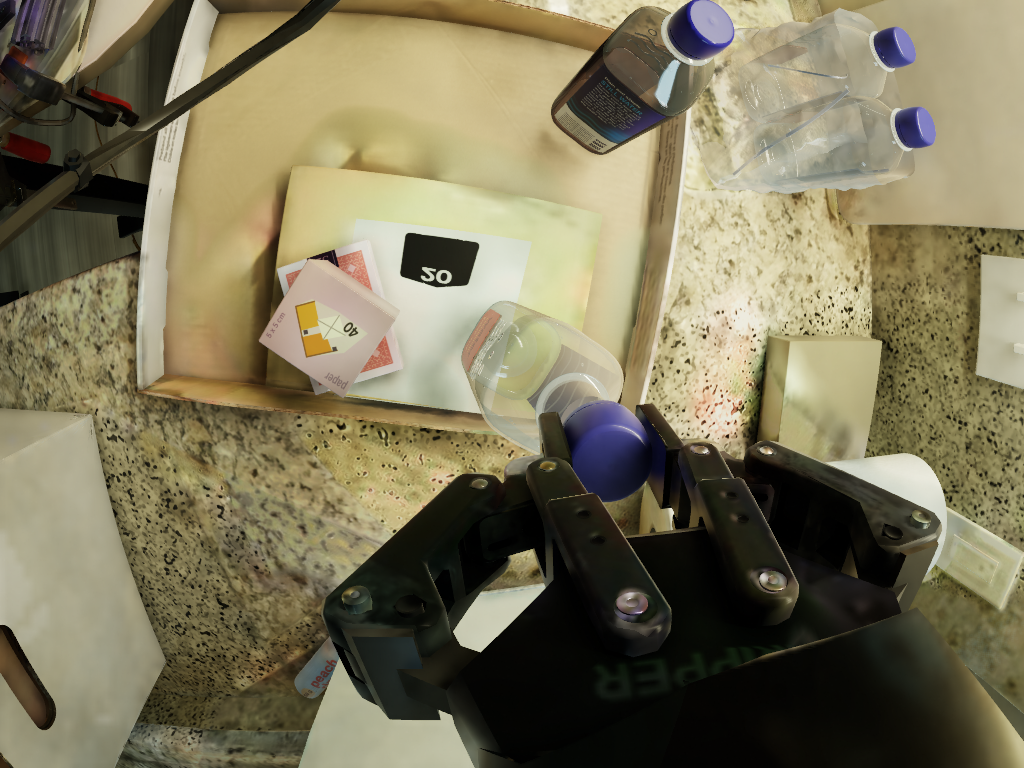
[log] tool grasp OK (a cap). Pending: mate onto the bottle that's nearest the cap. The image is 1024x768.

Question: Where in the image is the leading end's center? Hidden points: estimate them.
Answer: [598, 437]

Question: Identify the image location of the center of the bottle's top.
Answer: [588, 425]

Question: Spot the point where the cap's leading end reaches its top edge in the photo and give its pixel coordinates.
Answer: [601, 398]

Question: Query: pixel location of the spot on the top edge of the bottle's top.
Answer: [589, 396]

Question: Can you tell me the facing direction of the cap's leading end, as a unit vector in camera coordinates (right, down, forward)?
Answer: [-0.01, -0.33, 0.95]

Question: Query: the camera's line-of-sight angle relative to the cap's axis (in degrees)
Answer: 28°

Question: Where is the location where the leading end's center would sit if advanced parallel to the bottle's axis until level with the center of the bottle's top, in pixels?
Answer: [584, 422]

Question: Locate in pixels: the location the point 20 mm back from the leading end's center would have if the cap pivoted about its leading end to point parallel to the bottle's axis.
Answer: [620, 458]

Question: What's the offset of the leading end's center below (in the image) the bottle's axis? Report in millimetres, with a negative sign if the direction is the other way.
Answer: -1

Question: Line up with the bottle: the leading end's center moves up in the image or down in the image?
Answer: Down

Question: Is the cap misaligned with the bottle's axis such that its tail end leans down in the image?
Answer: Yes

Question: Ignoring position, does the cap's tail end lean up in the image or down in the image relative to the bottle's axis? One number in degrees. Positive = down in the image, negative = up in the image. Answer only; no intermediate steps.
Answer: 5

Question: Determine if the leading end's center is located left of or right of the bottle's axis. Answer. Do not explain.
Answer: Left

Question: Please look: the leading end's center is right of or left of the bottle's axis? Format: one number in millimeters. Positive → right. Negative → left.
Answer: -2

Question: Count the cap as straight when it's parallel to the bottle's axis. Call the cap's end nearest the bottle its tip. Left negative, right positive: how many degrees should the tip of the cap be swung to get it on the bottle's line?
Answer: -10°

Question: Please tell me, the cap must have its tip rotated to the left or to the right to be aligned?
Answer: To the left.
